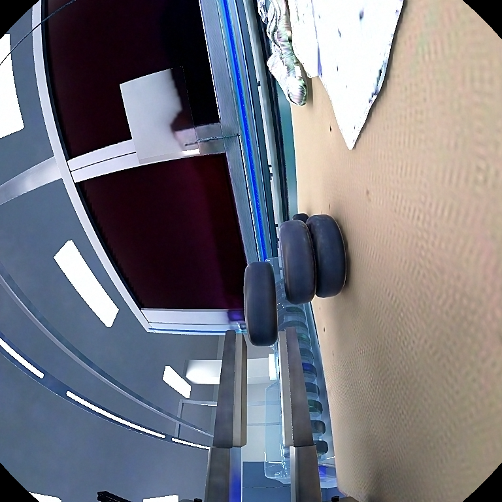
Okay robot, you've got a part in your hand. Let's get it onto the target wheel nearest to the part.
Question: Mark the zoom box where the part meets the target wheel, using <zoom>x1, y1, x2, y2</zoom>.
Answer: <zoom>160, 170, 380, 390</zoom>
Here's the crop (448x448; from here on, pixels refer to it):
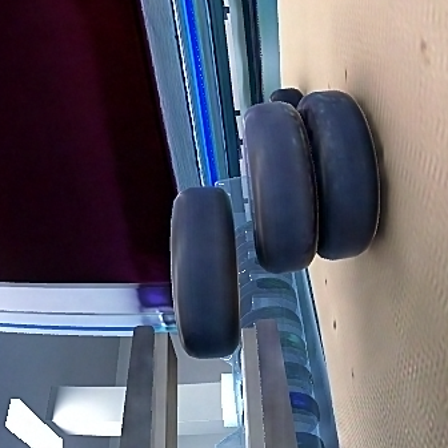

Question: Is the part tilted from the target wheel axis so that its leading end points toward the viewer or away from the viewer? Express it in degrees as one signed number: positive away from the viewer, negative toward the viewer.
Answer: 2

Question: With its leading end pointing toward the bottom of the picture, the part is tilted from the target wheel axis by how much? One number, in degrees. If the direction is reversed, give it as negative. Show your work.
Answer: Leading end at (235, 270)
10 mm back along its center line: (196, 273)
If it were straight, that would be at (196, 274)
The difference has a component of 1.5 px toward the top of the picture
At about 3.89 px/mm, that's 1.5 / 3.89 = 0.4 mm
Its rear end leans asin(0.4 / 10) = 2° that way, so its leading end points toward the bottom of the picture
Final answer: 2
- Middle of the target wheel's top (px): (249, 190)
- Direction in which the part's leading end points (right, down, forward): [1.00, -0.07, -0.06]
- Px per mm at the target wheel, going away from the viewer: 0.4
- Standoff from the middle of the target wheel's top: 5.5 mm
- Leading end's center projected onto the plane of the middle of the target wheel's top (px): (257, 268)
